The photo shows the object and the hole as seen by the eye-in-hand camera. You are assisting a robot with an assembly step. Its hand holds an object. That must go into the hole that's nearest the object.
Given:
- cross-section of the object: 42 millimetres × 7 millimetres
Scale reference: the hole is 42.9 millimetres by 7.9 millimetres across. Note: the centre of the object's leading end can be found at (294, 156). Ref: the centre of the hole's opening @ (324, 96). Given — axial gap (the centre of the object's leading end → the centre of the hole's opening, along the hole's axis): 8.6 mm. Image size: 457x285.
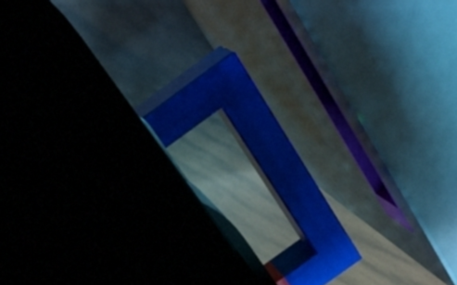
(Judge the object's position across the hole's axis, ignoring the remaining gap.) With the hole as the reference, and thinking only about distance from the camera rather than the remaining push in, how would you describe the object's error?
Further from the camera than the target
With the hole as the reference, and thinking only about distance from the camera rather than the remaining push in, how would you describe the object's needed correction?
Closer to the camera
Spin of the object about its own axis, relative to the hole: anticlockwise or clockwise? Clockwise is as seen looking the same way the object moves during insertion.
Clockwise
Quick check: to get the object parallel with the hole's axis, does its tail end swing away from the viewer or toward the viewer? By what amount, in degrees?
Away, 1°
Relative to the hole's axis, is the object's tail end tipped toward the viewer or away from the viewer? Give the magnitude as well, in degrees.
Toward, 1°
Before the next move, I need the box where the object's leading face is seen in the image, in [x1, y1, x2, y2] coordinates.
[220, 44, 362, 258]
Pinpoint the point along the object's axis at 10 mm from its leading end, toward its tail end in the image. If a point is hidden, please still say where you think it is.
(243, 193)
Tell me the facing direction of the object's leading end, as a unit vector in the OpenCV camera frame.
[0.81, -0.59, -0.05]
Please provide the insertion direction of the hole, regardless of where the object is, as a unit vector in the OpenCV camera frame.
[0.81, -0.58, -0.07]
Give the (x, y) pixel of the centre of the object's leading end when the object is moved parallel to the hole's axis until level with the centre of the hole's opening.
(339, 124)
